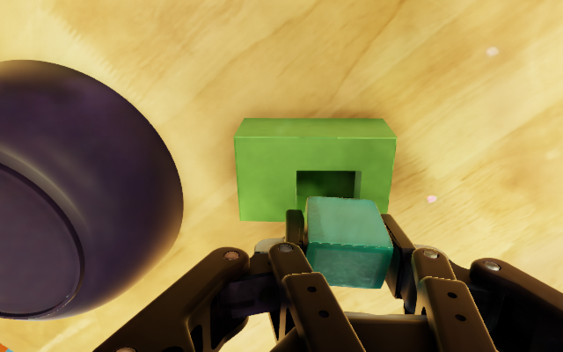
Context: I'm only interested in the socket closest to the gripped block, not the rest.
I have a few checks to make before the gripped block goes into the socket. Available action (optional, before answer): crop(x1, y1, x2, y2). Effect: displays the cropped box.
crop(260, 130, 440, 310)
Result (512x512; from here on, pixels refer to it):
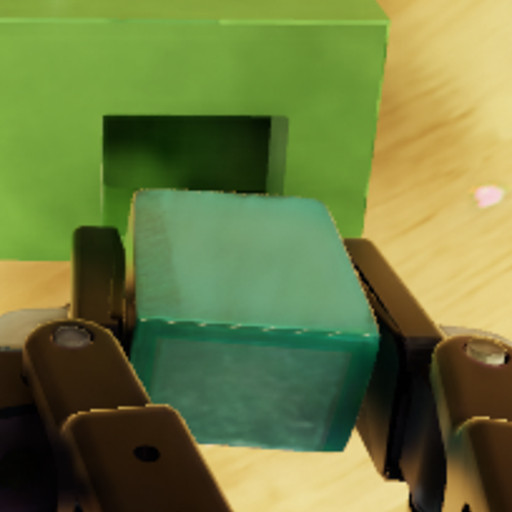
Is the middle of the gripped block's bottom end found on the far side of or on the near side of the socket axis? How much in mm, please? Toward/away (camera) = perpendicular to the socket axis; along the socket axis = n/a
far side, 2 mm
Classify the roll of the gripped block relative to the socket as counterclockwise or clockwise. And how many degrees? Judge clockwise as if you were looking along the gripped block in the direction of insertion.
clockwise, 5°
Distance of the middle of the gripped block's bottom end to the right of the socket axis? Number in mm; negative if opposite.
3
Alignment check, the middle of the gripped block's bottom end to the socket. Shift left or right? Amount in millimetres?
left, 3 mm
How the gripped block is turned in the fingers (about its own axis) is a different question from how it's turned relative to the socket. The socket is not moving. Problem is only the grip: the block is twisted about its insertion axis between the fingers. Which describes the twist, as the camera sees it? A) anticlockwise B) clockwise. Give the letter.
B
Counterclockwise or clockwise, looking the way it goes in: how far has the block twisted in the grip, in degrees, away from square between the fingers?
clockwise, 2 degrees
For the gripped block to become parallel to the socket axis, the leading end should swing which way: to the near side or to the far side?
far side
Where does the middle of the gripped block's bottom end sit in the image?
[219, 250]
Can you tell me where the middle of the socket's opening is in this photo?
[192, 178]
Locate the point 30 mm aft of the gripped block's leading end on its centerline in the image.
[241, 375]
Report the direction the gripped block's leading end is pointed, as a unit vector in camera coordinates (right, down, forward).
[0.03, -0.50, 0.87]
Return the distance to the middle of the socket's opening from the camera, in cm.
19.1 cm
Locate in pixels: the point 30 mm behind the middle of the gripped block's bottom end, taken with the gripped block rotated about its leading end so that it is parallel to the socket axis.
[237, 361]
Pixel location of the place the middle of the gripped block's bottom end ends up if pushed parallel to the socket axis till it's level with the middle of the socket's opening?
[208, 186]
